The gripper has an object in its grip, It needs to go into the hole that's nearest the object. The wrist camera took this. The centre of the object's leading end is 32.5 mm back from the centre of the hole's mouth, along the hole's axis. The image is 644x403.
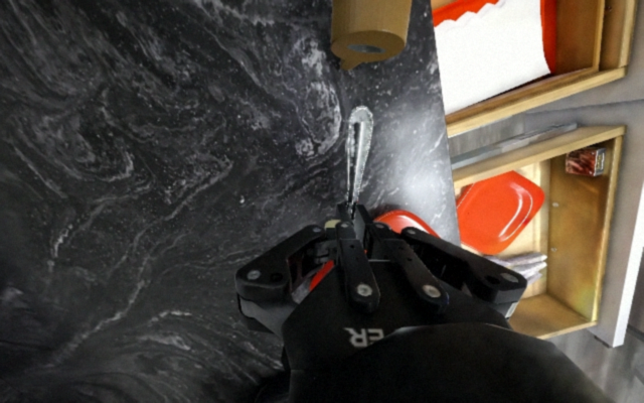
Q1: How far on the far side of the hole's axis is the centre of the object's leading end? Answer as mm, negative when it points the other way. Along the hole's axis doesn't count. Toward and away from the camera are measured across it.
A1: +2.5
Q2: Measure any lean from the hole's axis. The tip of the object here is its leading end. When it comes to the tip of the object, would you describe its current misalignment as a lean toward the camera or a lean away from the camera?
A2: Toward
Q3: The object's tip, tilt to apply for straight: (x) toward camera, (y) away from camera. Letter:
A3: y
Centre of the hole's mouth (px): [366, 49]
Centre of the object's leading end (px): [362, 105]
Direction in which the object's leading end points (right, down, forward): [0.04, -0.93, -0.36]
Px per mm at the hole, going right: 1.6
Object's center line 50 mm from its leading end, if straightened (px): [355, 175]
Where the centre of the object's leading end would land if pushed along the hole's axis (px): [367, 50]
